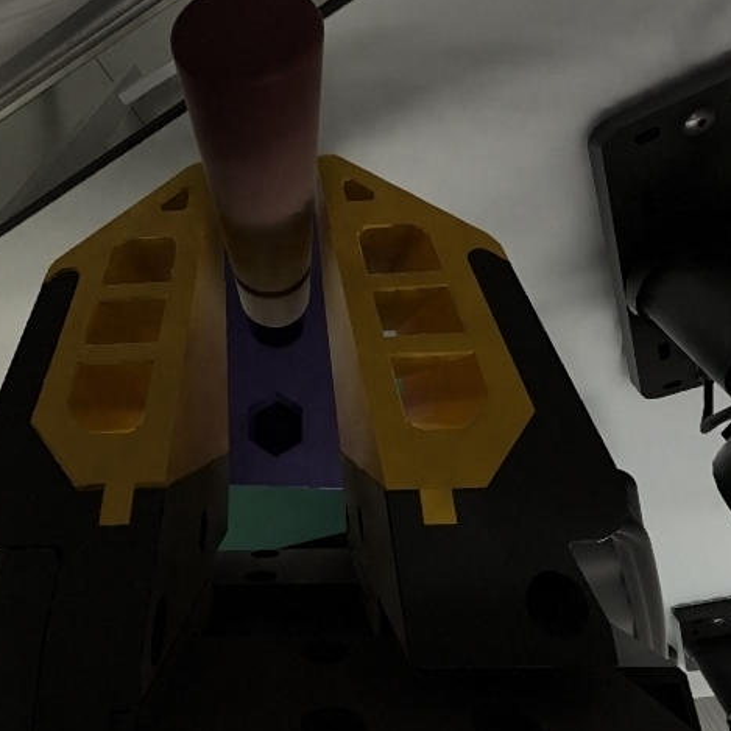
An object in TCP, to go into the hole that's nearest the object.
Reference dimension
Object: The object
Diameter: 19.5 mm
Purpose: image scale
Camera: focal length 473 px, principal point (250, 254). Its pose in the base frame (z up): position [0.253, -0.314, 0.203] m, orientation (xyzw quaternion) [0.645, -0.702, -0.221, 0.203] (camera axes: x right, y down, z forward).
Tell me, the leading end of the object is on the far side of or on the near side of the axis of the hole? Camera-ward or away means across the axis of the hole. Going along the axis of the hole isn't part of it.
near side
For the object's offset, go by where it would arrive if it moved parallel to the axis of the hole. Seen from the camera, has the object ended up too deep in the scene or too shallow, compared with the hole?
Too shallow
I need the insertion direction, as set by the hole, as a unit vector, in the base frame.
[-0.86, 0.00, -0.52]
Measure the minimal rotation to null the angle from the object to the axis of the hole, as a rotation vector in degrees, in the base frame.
[0, -4, 0]
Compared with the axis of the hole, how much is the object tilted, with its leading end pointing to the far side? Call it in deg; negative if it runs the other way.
-4
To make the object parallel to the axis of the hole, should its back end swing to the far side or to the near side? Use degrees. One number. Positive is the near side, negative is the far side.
4
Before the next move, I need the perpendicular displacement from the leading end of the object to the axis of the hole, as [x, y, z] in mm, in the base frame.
[1.2, 0.2, -2.0]
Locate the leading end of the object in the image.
(274, 296)
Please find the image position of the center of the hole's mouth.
(276, 318)
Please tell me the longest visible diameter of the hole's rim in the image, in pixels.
58 px
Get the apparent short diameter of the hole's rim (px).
56 px
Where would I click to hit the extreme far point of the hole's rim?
(273, 291)
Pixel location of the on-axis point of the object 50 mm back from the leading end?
(264, 197)
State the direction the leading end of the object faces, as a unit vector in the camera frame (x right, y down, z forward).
[0.09, 0.46, 0.88]
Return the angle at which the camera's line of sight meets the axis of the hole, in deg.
16°
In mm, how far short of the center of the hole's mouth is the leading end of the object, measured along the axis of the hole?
31.6 mm
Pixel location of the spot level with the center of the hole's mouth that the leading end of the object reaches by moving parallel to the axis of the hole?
(277, 324)
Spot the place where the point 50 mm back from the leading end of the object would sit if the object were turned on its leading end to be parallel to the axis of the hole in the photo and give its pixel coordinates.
(267, 212)
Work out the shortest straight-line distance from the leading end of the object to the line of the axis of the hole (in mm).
2.3 mm
